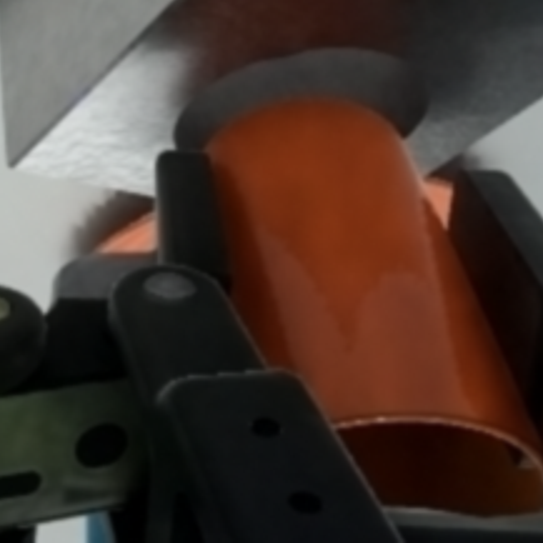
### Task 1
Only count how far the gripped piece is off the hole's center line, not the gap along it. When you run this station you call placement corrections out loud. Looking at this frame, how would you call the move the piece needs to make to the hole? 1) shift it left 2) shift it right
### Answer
2
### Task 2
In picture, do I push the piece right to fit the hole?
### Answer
Yes
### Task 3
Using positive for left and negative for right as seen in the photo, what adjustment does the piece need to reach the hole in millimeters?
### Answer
-2 mm
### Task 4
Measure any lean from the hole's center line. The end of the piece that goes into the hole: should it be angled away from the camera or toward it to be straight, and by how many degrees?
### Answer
Toward the camera, 15°
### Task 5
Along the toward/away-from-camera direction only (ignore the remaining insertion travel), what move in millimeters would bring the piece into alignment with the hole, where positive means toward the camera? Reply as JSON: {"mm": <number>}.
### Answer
{"mm": 2}
